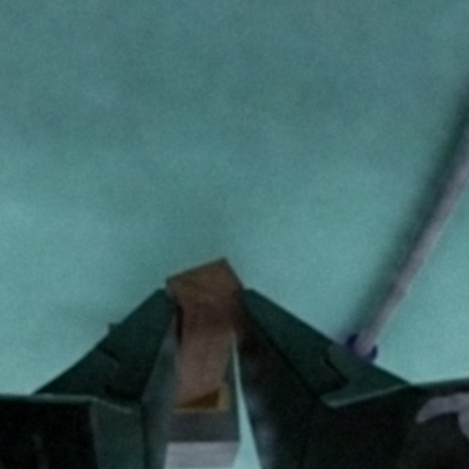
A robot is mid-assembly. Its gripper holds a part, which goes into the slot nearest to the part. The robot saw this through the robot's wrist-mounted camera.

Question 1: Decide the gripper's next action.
Turn the part 24° clockwise, as seen from its back end. Then push it straight in.

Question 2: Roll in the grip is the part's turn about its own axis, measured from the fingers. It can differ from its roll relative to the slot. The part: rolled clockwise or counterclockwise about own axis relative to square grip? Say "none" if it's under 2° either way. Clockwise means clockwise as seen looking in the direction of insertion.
Counterclockwise
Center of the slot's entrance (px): (196, 397)
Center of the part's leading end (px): (196, 392)
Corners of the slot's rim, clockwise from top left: (169, 385), (222, 385), (223, 408), (169, 409)
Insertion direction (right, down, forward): [-0.02, 0.67, 0.74]
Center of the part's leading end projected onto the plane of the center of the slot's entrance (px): (196, 398)
